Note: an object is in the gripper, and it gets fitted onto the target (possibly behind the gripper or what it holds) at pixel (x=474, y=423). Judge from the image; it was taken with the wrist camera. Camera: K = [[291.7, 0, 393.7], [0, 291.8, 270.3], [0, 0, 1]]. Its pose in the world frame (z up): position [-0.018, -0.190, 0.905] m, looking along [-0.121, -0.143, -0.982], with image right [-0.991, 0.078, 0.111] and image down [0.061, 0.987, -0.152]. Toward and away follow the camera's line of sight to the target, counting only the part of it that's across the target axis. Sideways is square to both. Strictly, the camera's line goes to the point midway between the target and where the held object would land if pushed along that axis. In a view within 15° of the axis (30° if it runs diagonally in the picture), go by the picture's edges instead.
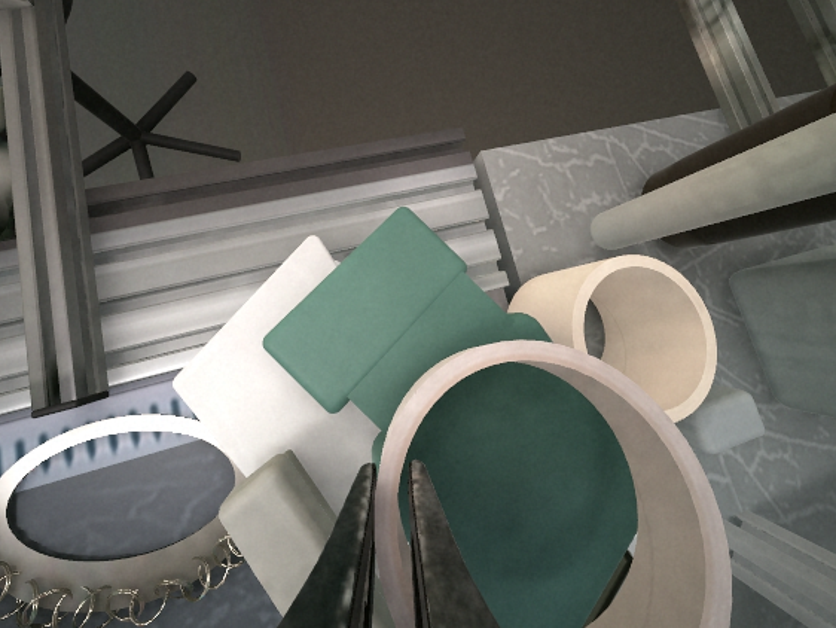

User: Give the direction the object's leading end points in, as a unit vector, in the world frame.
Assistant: [-0.11, 0.16, -0.98]
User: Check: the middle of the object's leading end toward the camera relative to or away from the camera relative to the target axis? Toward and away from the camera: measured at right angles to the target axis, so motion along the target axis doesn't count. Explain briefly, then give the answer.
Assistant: Leading end at (514, 484), target at (474, 423)
Gap along the axis ≈ 12.8 mm
Pushed straight on, it lands at (497, 465)
Its miss has a component of 44.4 px away from the camera
Scale that way ≈ 2.71 px/mm
Offset = 44.4 / 2.71 = 16.4 mm
Final answer: Away
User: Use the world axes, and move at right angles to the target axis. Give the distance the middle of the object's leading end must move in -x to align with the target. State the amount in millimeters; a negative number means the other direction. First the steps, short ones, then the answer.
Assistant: Move right ≈ 4.5 mm, along [-0.76, -0.65, 0.00]
Move away from the camera ≈ -16.3 mm, along [-0.65, 0.76, 0.00]
x: 4.5 × -0.76 + -16.3 × -0.65 = 7.2 mm
Final answer: -7.2
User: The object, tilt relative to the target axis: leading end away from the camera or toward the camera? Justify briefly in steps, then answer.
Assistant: If it were straight, the object would be seen about 37° from end-on
It's seen about 25° from end-on
Its back end leans 37 - 25 = 12° toward the camera, so its leading end points away from the camera
Final answer: Away
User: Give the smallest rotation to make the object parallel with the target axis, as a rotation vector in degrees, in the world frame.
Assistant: [-9, -6, 0]
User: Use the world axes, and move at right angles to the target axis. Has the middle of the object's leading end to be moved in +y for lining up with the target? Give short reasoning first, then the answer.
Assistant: Move right ≈ 4.5 mm, along [-0.76, -0.65, 0.00]
Move away from the camera ≈ -16.3 mm, along [-0.65, 0.76, 0.00]
y: 4.5 × -0.65 + -16.3 × 0.76 = -15.3 mm
Final answer: No
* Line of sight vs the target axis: 27°
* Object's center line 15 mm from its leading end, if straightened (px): (542, 515)
